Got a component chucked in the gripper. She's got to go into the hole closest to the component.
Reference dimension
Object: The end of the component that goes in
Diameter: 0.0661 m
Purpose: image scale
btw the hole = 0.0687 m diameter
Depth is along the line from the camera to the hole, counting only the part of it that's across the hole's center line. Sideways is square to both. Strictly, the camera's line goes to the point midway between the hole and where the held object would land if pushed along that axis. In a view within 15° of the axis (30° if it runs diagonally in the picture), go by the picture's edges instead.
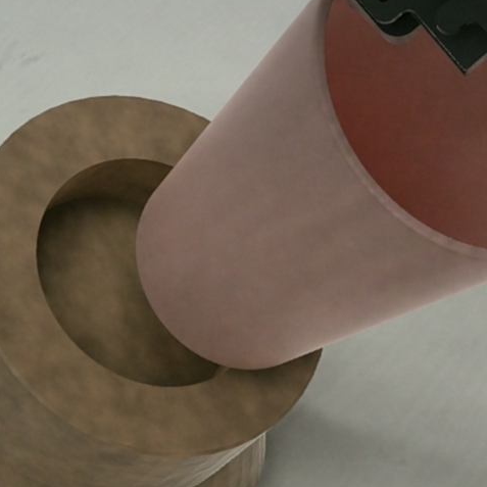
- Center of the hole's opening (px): [152, 270]
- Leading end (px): [231, 267]
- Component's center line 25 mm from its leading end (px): [273, 236]
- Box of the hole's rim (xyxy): [36, 158, 264, 387]
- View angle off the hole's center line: 33°
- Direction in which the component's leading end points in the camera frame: [-0.43, 0.32, 0.84]
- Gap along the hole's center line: 4 mm
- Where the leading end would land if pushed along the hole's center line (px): [225, 273]
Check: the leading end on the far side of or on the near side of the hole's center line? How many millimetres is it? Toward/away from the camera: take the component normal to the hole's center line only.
17 mm to the far side
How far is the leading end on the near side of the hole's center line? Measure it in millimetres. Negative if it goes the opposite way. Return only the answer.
-17
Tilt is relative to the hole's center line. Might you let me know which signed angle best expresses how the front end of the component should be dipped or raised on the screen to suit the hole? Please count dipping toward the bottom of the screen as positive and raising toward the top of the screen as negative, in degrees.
+4°
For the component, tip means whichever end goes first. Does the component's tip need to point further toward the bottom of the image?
Yes
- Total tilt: 4°
